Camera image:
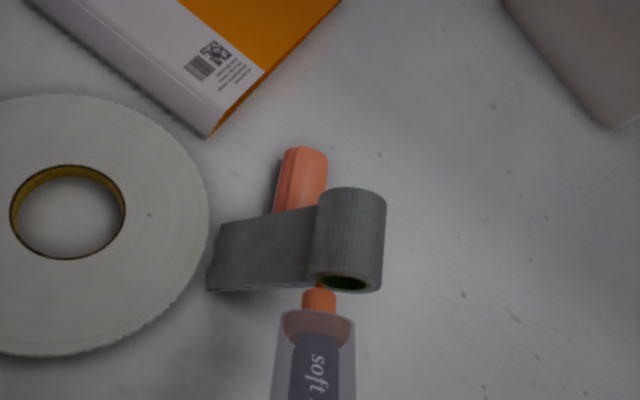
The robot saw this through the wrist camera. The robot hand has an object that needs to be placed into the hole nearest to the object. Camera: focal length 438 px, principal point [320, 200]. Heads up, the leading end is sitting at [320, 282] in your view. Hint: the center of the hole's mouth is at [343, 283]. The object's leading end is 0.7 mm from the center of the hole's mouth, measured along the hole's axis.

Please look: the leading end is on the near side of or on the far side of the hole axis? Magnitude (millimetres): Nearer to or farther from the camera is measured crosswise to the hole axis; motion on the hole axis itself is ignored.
1 mm to the far side
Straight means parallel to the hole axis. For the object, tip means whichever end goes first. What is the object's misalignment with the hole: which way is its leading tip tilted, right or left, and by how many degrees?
Left, 4 degrees
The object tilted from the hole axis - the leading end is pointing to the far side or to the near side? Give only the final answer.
Far side
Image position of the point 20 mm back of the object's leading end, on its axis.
[317, 332]
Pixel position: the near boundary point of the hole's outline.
[344, 276]
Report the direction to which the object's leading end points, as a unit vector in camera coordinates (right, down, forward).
[0.04, -0.65, 0.76]
